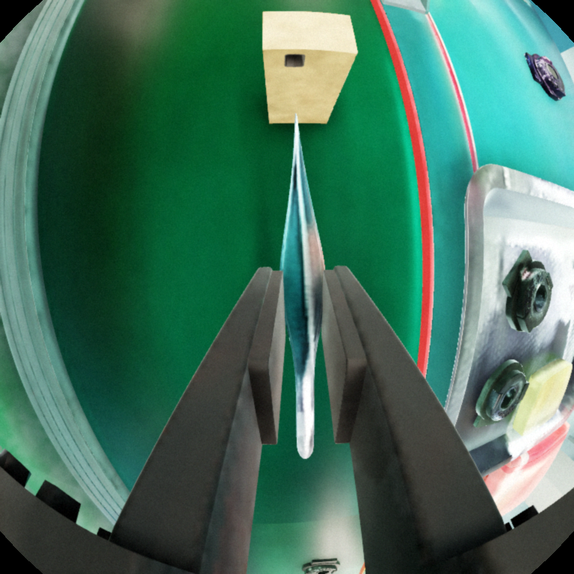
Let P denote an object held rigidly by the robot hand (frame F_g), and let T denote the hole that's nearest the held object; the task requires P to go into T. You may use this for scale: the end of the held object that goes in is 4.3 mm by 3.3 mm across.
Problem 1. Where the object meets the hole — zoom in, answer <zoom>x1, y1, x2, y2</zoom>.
<zoom>190, 30, 380, 220</zoom>
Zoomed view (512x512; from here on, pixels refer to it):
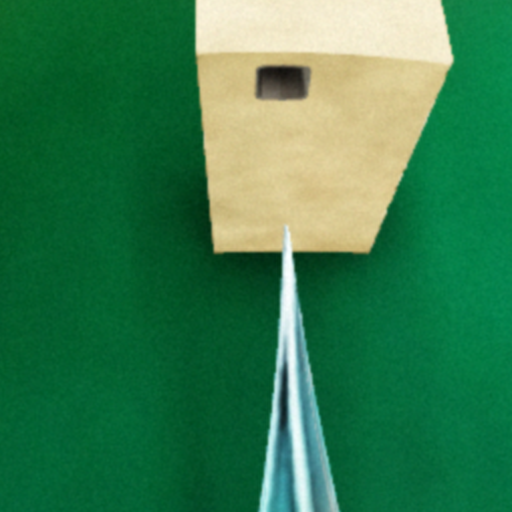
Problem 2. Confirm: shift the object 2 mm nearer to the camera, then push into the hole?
No. That move goes the wrong way. Twist the object 10° clockwise, as seen from its tail end. Shift the object 2 mm further from the camera. Then slide it straight in.
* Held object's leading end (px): (286, 230)
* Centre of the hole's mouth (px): (282, 83)
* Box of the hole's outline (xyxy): [257, 66, 309, 99]
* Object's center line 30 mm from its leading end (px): (298, 484)
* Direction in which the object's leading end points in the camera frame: [-0.04, -0.98, -0.21]
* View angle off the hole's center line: 51°
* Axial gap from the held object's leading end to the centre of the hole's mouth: 24 mm
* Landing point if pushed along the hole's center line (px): (278, 76)
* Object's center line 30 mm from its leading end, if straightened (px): (296, 483)
